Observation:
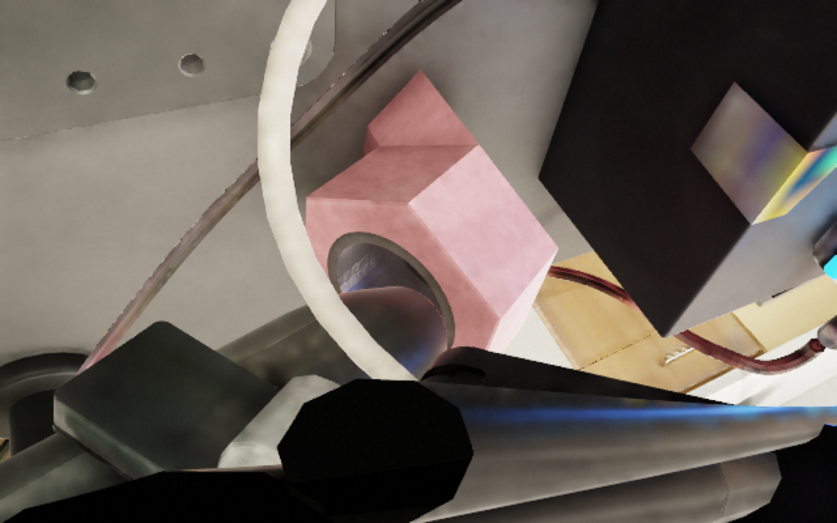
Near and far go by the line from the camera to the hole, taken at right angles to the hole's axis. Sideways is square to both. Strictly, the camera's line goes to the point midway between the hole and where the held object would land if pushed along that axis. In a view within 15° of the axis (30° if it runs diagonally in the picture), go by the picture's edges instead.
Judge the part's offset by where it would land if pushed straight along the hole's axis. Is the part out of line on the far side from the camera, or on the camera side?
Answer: On the camera side, 17.8 mm.
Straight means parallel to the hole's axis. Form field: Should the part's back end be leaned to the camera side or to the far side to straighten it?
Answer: The back end should be leaned 16° to the far side.
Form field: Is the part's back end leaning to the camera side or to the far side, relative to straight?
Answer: The back end leans 16° to the camera side.
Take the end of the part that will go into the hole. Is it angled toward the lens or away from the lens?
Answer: Away from the lens
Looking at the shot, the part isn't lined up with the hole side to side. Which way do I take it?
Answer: Left
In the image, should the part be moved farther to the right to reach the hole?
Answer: No
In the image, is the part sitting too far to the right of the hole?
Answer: Yes
